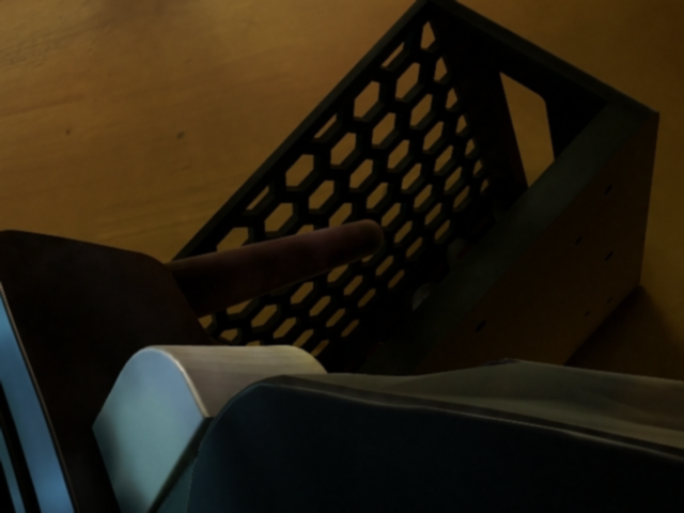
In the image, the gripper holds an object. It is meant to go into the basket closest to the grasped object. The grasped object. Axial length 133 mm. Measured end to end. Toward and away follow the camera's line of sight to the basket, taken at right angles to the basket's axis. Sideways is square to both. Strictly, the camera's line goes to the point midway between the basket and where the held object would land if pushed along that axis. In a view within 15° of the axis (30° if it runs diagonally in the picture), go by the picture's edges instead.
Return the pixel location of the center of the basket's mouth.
[355, 211]
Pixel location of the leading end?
[370, 237]
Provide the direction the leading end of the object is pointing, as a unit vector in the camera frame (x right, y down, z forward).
[0.38, -0.13, 0.92]
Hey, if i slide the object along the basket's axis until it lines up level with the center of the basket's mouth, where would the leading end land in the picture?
[373, 240]
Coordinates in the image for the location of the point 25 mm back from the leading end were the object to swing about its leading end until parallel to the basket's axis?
[335, 196]
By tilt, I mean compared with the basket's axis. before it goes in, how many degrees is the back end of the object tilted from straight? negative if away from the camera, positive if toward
+21°
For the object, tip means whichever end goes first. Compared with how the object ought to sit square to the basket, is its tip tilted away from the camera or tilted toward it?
Away from the camera
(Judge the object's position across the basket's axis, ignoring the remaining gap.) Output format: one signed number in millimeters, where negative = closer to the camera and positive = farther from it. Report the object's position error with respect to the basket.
-10
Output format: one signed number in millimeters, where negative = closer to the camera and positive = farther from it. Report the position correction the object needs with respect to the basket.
10
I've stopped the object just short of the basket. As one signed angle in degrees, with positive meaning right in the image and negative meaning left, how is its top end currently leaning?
-19°
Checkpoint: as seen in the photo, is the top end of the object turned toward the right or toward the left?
left
